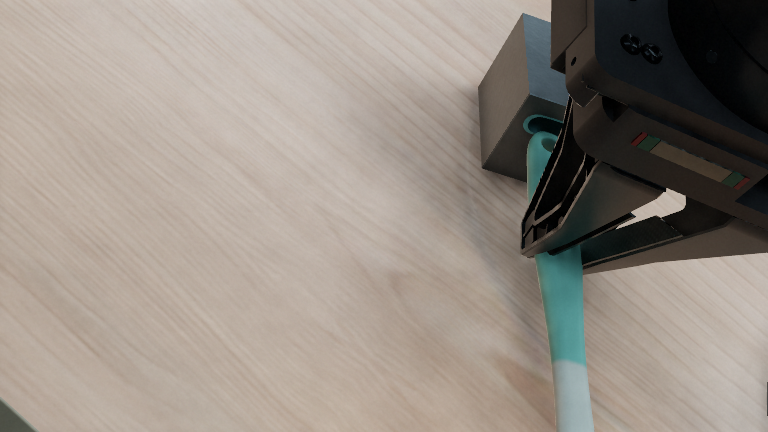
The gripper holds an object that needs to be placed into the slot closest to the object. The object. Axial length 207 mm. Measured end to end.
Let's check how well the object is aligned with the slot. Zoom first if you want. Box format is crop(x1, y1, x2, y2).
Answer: crop(480, 90, 600, 210)
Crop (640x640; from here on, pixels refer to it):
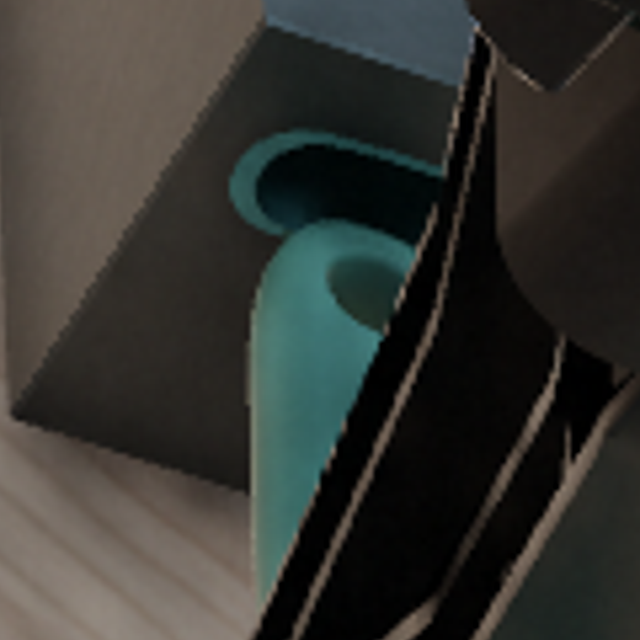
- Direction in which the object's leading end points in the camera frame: [0.02, -0.69, 0.73]

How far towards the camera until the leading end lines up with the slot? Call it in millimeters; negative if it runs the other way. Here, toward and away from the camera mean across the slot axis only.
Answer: 0.6
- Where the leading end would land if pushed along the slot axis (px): [351, 222]
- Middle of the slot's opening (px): [384, 211]
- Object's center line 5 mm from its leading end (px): [358, 294]

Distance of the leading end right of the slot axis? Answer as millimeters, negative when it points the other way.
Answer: -2.2

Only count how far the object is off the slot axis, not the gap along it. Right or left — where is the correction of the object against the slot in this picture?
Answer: Right
